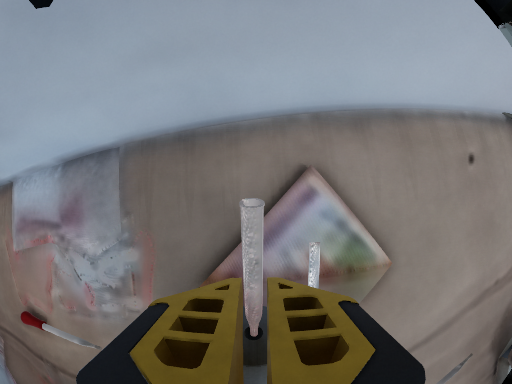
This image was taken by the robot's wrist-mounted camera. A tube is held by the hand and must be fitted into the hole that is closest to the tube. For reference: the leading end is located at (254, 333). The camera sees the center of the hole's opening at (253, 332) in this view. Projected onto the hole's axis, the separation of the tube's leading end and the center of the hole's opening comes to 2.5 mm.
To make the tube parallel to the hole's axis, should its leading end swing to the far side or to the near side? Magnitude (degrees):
0°
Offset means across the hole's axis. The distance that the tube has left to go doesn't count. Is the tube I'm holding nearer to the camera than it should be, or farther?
It's nearer than it should be.
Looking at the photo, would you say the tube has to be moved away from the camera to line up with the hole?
Yes
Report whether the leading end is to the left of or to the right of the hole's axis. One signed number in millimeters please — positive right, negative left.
0.2
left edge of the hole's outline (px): (244, 332)
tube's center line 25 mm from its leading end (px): (253, 295)
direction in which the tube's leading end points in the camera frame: [0.00, 0.94, 0.35]
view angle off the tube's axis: 35°
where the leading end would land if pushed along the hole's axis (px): (254, 336)
